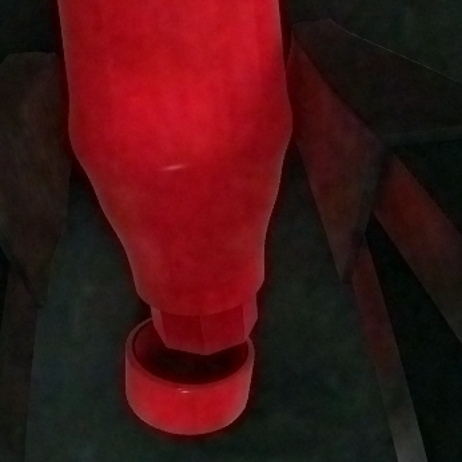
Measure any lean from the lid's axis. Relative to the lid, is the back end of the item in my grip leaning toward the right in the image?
No

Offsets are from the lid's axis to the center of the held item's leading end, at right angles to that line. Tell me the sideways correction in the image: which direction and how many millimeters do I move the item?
Left, 2.1 mm

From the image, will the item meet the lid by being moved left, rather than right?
Yes

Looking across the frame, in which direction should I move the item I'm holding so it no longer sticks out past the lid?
To the left.
